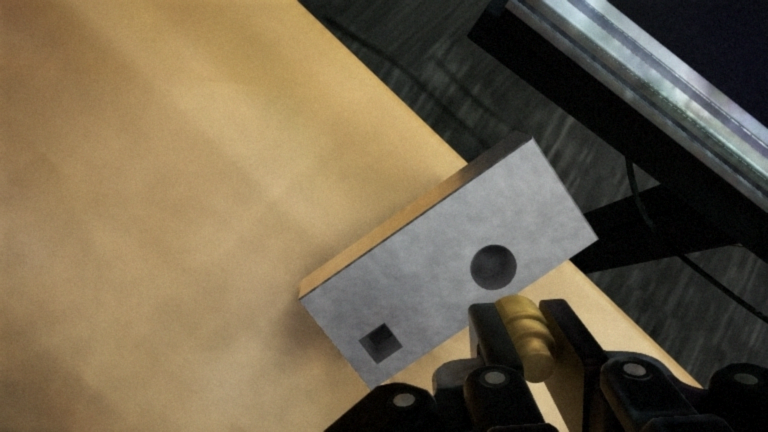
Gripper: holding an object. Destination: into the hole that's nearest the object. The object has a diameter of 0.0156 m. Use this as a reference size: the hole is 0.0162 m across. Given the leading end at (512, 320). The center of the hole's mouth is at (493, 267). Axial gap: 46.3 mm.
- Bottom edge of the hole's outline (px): (492, 290)
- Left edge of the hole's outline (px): (469, 267)
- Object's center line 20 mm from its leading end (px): (532, 358)
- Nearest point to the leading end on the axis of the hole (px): (529, 320)
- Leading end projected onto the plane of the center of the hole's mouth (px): (479, 267)
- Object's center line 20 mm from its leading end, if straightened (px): (532, 353)

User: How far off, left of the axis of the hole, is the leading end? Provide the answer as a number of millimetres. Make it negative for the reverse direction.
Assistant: 5

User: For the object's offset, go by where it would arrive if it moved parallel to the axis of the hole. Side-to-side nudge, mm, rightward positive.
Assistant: 5 mm

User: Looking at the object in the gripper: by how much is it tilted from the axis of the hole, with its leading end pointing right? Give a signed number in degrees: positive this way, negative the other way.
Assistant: 0

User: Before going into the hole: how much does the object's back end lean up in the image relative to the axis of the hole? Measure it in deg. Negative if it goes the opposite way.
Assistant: -4

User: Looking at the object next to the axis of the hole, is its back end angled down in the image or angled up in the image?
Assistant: Down
